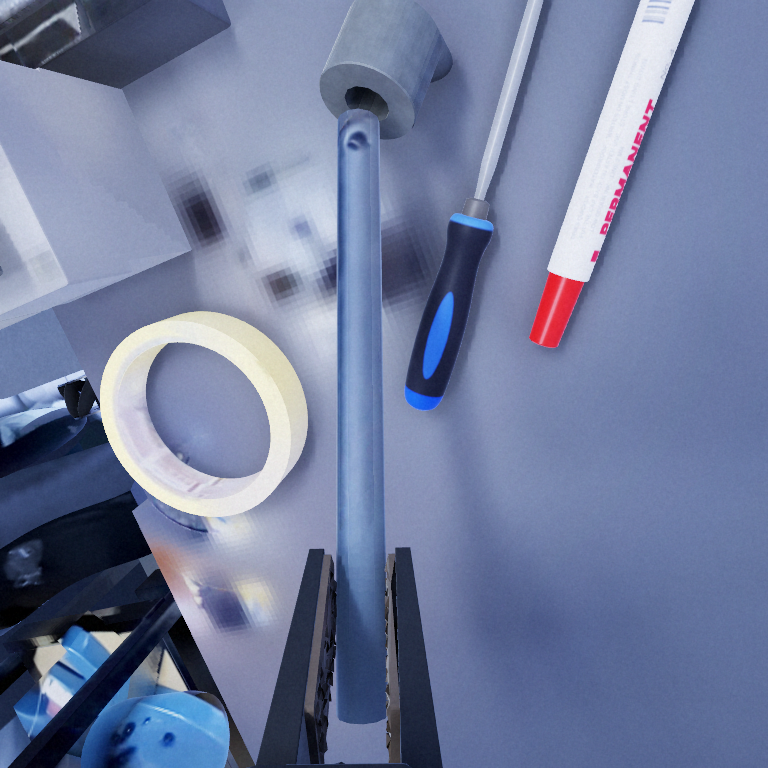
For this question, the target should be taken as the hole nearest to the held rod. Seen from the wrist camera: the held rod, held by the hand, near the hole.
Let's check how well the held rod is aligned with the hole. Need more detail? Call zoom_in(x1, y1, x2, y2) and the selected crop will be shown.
zoom_in(190, 10, 440, 260)
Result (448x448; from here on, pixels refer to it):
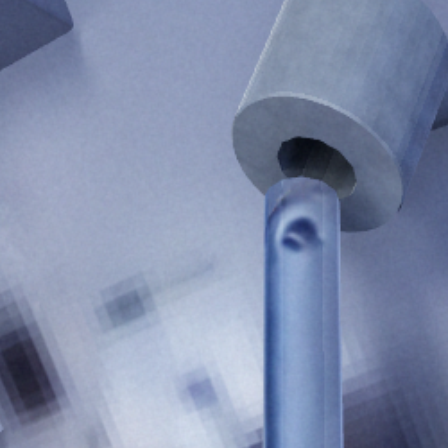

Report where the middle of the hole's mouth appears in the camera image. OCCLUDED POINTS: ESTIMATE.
[316, 169]

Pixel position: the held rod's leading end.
[301, 202]

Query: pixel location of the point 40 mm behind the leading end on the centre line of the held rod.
[302, 401]

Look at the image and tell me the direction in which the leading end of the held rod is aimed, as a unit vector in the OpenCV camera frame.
[-0.01, -0.98, 0.19]

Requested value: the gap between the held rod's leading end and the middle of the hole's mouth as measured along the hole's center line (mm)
7 mm

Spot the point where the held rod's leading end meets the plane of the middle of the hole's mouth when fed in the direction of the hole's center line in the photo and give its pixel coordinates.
[313, 171]

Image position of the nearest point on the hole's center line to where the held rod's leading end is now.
[304, 200]

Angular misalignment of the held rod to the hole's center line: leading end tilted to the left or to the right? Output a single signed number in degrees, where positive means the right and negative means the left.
-19

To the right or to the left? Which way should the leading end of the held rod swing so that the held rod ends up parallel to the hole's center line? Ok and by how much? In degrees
right, 19°

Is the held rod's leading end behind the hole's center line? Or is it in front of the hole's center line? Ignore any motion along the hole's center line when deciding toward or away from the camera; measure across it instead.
behind

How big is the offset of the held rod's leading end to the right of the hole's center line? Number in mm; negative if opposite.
0
